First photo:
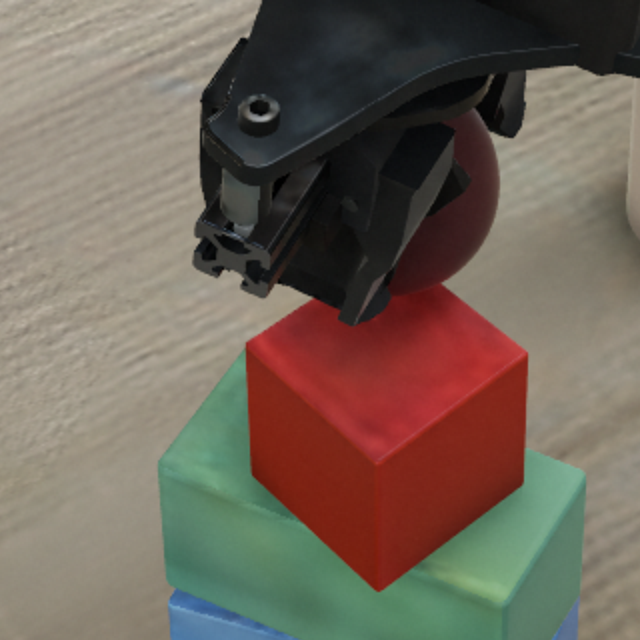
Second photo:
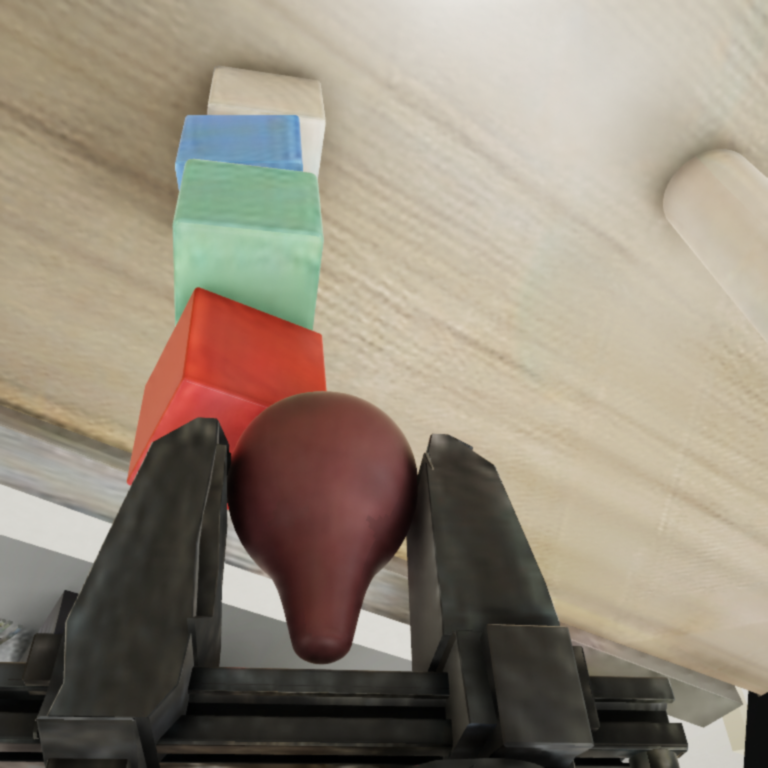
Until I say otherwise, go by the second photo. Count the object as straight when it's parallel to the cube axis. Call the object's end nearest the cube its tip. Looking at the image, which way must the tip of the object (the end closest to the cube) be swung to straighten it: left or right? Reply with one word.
left

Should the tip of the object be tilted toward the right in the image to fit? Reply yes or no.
no

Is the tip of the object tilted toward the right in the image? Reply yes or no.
yes

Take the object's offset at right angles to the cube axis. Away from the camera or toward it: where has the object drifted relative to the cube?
Toward it

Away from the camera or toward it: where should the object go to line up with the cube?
Away from it

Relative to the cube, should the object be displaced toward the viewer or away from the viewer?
Away from the viewer

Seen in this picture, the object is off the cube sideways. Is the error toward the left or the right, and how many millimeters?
Toward the right, 17.5 mm

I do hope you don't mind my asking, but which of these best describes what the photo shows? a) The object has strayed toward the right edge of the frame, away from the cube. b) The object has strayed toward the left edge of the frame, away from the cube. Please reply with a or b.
a

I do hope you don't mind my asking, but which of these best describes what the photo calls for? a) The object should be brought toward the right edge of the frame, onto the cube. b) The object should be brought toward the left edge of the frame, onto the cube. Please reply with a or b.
b
